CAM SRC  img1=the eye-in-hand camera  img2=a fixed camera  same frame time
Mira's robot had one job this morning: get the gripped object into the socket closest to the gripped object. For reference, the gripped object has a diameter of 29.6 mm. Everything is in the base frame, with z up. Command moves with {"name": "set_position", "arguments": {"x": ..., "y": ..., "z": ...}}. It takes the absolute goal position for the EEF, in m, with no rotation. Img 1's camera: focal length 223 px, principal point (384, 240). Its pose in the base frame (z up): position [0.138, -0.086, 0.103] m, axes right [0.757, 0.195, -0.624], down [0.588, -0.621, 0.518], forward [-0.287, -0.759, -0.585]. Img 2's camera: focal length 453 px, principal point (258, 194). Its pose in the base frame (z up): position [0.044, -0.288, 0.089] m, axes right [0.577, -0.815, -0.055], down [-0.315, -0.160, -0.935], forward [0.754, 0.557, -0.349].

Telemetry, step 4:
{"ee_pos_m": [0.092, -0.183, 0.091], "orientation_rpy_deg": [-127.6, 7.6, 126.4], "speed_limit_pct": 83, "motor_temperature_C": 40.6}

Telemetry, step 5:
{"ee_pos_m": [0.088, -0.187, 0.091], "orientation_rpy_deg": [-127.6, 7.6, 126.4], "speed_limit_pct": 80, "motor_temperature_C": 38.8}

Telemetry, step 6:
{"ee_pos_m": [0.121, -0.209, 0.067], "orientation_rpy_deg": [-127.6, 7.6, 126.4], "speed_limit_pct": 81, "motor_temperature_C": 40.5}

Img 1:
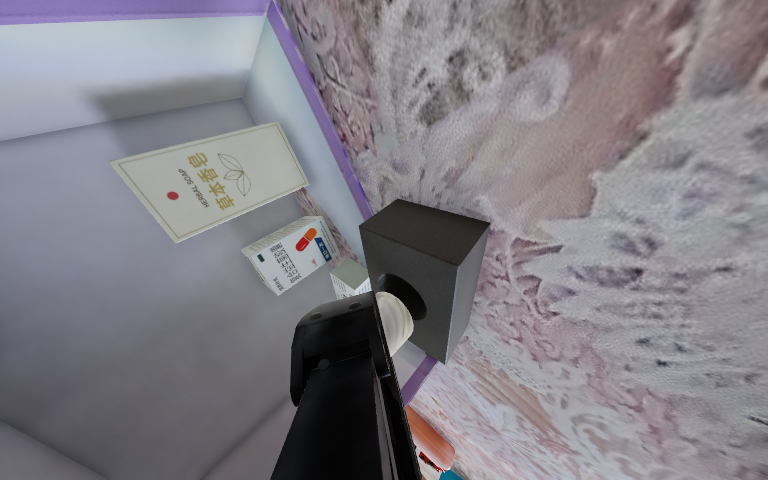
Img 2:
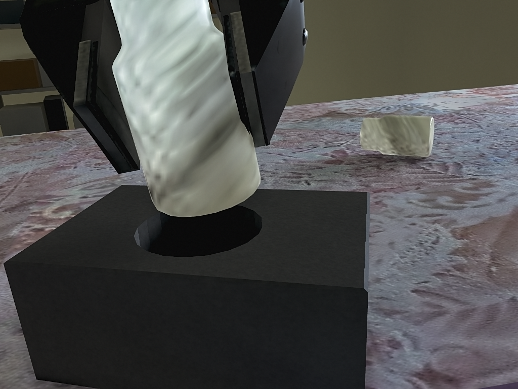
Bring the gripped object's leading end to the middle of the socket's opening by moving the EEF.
{"name": "set_position", "arguments": {"x": 0.118, "y": -0.207, "z": 0.058}}
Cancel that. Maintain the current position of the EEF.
{"name": "set_position", "arguments": {"x": 0.121, "y": -0.209, "z": 0.067}}
